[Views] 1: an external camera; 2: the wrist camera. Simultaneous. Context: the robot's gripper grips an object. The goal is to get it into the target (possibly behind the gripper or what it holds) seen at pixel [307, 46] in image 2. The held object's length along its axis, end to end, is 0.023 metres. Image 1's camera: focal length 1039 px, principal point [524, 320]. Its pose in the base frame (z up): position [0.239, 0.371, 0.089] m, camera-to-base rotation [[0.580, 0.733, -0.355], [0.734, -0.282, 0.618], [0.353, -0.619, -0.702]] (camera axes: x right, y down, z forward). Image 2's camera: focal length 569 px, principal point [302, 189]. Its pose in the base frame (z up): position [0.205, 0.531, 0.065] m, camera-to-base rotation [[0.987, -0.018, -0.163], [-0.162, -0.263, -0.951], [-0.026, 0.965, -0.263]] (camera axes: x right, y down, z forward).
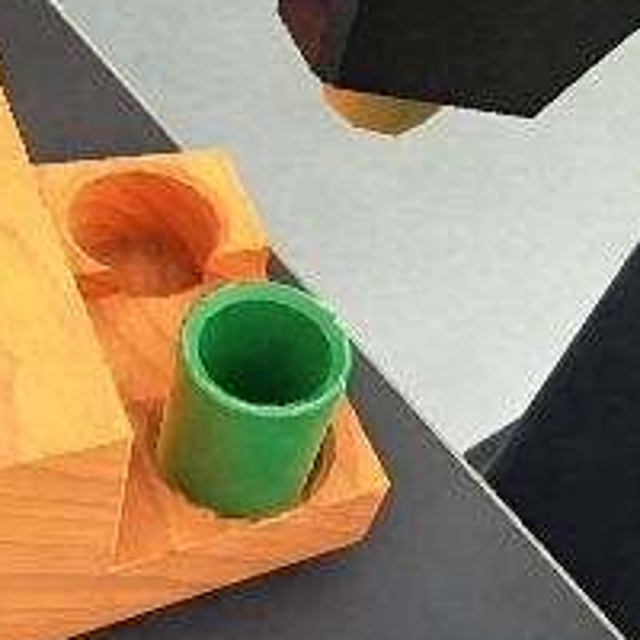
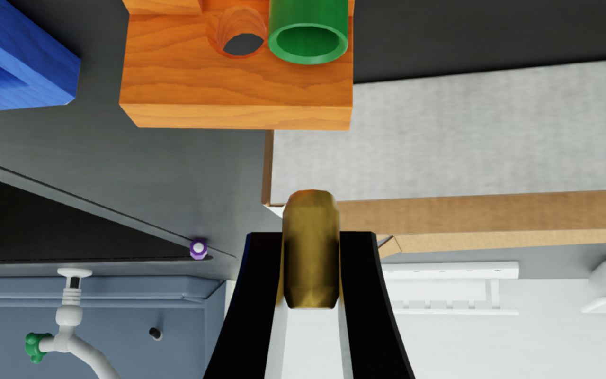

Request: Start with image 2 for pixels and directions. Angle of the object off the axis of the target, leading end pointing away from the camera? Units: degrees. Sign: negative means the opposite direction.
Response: -1

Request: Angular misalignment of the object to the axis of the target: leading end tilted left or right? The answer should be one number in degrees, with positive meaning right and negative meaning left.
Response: -1

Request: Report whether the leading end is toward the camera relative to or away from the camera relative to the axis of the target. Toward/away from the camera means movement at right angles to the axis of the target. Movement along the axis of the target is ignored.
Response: toward

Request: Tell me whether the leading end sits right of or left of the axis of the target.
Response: right

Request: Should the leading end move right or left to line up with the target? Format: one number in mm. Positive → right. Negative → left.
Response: -2
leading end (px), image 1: [374, 101]
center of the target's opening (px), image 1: [268, 344]
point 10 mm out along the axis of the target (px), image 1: [286, 283]
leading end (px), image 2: [311, 194]
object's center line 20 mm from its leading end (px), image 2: [311, 293]
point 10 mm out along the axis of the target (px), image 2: [306, 87]
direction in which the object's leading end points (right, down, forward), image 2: [0.01, -0.97, 0.25]
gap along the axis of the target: 35 mm
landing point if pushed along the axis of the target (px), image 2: [315, 41]
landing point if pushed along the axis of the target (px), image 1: [292, 353]
